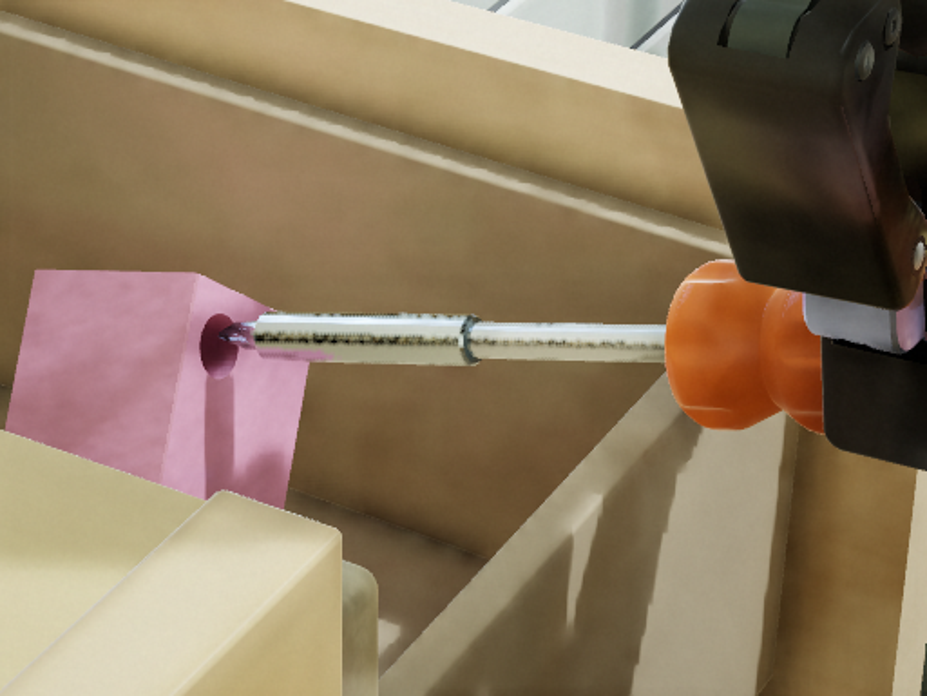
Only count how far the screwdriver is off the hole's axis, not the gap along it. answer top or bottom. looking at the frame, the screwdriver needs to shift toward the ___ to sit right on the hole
bottom
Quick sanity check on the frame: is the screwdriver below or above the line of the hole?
Above
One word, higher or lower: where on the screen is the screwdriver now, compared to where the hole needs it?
higher
